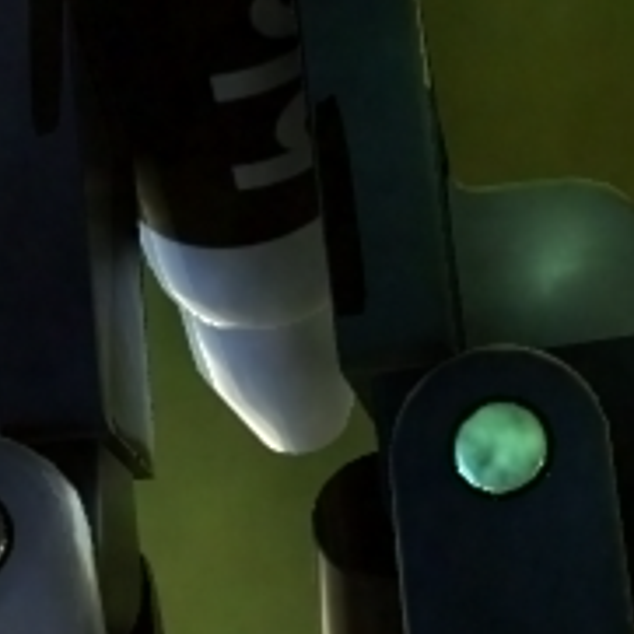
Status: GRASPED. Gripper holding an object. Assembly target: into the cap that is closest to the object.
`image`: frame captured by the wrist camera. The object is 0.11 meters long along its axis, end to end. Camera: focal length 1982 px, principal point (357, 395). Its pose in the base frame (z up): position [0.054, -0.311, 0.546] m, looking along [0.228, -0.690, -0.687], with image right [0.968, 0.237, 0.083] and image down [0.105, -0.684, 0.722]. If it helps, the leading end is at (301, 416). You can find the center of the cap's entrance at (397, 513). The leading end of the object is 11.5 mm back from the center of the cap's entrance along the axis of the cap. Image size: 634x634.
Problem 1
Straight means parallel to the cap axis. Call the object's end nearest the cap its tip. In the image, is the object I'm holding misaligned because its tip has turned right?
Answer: Yes
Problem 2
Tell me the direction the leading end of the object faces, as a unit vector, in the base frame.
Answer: [0.37, -0.93, -0.03]
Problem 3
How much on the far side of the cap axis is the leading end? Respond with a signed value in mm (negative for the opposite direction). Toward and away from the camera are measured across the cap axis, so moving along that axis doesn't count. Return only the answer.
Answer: 2.3
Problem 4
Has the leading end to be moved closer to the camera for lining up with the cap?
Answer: yes
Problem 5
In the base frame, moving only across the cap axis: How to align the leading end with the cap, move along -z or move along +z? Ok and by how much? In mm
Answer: +z, 2.0 mm
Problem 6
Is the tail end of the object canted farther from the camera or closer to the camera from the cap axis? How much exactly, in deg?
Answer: closer, 2.5 deg
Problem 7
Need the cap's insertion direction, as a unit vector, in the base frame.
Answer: [0.34, -0.94, 0.02]
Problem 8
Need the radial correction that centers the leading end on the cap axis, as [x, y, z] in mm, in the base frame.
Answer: [6.4, 2.3, 2.0]
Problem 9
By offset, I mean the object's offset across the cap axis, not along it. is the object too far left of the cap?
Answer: yes
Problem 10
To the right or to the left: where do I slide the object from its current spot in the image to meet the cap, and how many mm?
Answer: To the right, 6.8 mm
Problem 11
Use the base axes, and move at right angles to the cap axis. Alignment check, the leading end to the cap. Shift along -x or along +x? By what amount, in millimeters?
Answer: +x, 6.4 mm
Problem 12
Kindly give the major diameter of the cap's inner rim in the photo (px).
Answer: 168 px
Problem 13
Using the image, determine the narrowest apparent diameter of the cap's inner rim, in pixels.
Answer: 127 px
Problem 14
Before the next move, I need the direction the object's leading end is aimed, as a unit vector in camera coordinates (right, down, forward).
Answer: [0.13, 0.65, 0.75]
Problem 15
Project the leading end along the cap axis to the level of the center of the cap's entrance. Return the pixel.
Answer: (317, 505)
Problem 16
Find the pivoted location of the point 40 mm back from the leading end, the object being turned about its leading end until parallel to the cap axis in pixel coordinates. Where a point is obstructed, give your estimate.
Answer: (230, 22)
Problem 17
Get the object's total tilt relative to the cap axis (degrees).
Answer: 3.3 deg
